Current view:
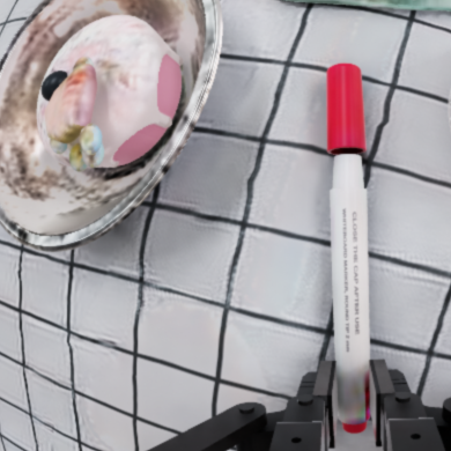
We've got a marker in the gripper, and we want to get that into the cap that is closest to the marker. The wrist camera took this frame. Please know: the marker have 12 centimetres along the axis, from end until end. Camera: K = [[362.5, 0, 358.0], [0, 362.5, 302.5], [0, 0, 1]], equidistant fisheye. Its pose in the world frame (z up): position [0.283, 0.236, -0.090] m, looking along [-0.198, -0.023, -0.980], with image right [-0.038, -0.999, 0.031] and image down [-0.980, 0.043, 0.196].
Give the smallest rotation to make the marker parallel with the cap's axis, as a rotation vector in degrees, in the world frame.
[0, -1, 1]
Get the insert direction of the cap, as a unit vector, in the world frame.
[1.00, 0.00, 0.00]
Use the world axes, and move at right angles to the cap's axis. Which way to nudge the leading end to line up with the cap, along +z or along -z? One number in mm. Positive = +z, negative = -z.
1.6
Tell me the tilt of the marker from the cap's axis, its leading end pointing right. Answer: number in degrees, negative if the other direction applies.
1
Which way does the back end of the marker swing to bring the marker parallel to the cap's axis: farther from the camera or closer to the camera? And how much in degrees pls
1° farther
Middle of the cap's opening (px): [346, 151]
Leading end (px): [347, 156]
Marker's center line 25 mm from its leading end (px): [348, 216]
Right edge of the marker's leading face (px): [361, 156]
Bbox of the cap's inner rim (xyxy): [330, 147, 363, 154]
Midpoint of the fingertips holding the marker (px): [353, 387]
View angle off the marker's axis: 77°
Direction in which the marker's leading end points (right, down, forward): [-0.02, -0.98, -0.18]
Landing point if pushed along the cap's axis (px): [347, 152]
